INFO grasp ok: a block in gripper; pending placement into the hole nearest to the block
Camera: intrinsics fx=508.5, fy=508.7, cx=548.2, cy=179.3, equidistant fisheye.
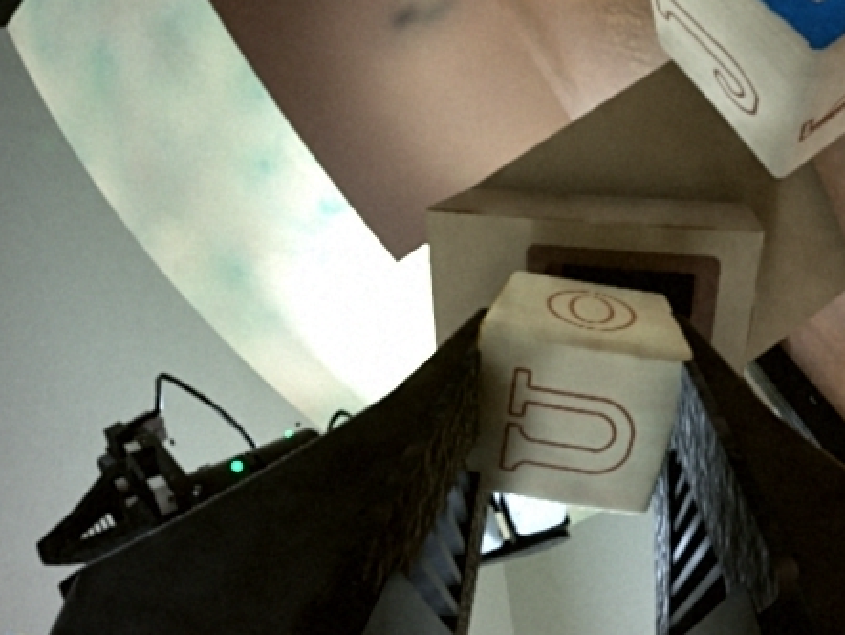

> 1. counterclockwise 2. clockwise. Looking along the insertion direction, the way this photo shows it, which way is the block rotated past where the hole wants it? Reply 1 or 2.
2
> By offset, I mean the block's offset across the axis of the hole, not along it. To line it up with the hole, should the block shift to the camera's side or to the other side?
the camera's side
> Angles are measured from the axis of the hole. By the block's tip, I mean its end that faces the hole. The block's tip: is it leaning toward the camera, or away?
away
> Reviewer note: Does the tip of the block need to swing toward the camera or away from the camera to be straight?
The tip needs to swing 8° toward the camera.
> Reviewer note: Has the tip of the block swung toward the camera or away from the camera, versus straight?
The tip has swung 8° away from the camera.
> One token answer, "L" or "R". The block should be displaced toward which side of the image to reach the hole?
R
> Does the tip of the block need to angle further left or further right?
Further right
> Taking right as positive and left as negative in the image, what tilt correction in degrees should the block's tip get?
7°
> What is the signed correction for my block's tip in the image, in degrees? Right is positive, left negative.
7°
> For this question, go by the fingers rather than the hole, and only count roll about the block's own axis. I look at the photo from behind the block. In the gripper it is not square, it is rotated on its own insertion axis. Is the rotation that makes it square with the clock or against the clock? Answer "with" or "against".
against
